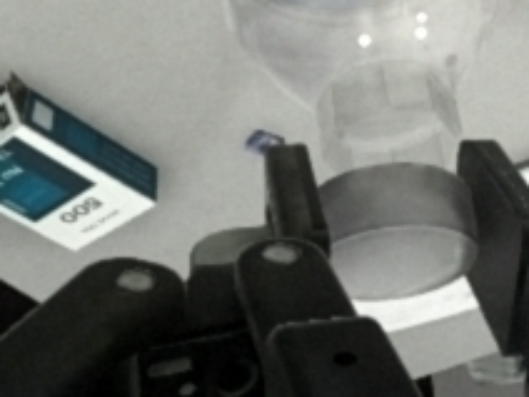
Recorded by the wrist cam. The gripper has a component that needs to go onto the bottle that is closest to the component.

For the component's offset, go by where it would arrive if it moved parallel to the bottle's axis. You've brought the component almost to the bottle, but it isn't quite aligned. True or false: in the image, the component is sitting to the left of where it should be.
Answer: True
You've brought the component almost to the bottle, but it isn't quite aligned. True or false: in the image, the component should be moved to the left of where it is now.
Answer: False
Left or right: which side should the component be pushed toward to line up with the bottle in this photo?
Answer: right
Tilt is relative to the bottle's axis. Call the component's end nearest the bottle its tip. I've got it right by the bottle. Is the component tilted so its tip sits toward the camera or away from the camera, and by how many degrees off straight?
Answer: Tip toward the camera, 6.1°
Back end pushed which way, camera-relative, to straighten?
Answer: Toward the camera.
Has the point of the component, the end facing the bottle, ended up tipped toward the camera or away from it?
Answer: Toward the camera
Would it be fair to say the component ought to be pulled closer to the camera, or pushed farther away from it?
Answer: pulled
